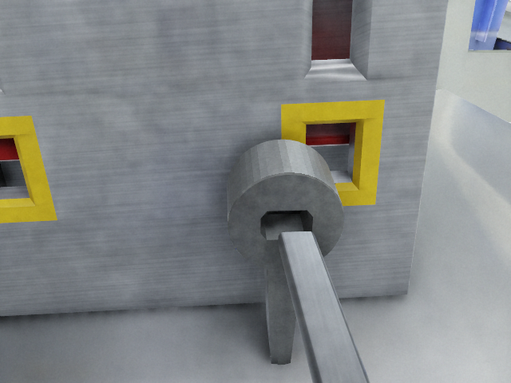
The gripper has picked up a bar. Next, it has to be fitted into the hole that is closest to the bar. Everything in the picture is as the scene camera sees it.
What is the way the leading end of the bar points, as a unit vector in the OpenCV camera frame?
[-0.09, -0.42, 0.90]

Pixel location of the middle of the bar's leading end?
[295, 237]

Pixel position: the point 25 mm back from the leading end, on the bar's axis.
[312, 290]

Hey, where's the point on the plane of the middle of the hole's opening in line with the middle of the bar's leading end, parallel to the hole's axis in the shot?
[293, 226]

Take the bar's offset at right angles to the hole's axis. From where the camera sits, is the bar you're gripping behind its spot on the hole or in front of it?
Behind

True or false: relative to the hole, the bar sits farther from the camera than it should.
True

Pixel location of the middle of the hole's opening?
[286, 225]

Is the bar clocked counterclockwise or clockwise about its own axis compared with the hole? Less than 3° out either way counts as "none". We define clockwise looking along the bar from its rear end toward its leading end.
none

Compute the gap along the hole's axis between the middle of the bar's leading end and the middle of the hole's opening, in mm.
5

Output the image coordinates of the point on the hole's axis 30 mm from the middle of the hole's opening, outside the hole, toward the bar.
[299, 295]

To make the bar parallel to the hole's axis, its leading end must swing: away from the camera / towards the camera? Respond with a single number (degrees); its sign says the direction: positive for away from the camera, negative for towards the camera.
-5

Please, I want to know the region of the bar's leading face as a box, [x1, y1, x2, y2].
[277, 229, 313, 245]

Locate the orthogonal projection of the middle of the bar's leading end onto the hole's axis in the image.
[288, 236]

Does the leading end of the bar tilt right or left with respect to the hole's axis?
Left

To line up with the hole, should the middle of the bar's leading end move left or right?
Left

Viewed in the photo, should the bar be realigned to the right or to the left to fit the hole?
Left

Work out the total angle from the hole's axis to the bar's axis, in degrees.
6

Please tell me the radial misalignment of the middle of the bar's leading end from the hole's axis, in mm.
2
